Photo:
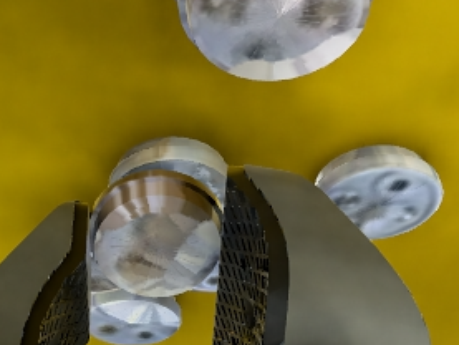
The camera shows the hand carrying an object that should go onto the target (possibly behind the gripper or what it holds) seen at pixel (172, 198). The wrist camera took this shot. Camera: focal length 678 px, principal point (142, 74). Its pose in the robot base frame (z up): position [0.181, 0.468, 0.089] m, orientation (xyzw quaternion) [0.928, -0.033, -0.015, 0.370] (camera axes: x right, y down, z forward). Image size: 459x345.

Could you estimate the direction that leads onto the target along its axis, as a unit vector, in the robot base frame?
[0.00, 0.00, -1.00]
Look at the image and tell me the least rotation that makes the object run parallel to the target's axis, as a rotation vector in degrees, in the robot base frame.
[19, -2, 0]
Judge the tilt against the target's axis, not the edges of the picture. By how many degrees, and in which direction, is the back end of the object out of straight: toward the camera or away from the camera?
19°, toward the camera
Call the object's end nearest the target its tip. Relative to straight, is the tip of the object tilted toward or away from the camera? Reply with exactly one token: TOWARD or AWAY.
AWAY
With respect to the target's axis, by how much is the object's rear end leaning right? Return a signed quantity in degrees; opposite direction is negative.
1
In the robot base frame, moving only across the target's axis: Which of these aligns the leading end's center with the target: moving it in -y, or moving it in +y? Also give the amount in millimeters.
3.1 mm -y
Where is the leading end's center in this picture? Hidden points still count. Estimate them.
(156, 225)
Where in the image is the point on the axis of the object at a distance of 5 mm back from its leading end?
(157, 242)
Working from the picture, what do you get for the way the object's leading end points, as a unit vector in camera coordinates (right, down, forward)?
[-0.01, -0.41, 0.91]
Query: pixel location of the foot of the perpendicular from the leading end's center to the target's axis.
(173, 234)
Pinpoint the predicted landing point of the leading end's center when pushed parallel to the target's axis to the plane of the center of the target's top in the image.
(156, 190)
